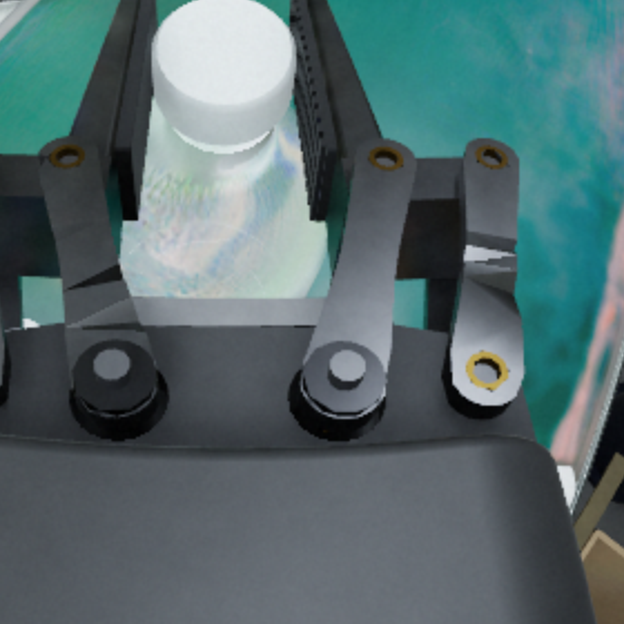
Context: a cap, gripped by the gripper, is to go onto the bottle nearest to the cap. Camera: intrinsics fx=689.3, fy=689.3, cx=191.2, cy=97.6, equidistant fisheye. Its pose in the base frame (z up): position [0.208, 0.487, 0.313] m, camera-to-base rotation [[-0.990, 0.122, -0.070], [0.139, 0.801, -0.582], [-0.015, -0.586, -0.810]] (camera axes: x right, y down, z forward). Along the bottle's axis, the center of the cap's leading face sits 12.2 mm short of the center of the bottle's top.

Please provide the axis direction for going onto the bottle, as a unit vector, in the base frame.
[0.00, 0.00, -1.00]

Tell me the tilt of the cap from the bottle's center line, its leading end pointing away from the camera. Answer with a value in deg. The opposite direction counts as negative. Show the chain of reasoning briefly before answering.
Leading end at (222, 85)
10 mm back along its center line: (223, 63)
If it were straight, that would be at (223, 61)
The difference has a component of 2.2 px nearer to the camera
At about 3.18 px/mm, that's 2.2 / 3.18 = 0.7 mm
Its upper end leans asin(0.7 / 10) = 4° that way, so its leading end points further from the camera
So: 4

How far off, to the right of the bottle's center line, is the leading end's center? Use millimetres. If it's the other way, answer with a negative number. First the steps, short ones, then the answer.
Leading end at (222, 85), bottle at (222, 106)
Gap along the axis ≈ 12.2 mm
Pushed straight on, it lands at (221, 112)
Its miss has a component of 0.2 px to the left
Scale that way ≈ 3.68 px/mm
Offset = 0.2 / 3.68 = 0.1 mm
So: -0.1

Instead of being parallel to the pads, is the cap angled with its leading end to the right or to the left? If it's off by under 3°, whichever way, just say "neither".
neither

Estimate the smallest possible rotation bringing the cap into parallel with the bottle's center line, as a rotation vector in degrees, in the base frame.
[4, -1, 0]

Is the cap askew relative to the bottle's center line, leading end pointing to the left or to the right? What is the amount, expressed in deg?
0°

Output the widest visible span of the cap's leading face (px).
138

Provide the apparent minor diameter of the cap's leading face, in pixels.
116

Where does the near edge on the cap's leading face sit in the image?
(220, 147)

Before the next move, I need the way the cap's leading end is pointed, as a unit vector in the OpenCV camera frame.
[0.02, 0.53, 0.85]

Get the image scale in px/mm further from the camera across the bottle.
3.0
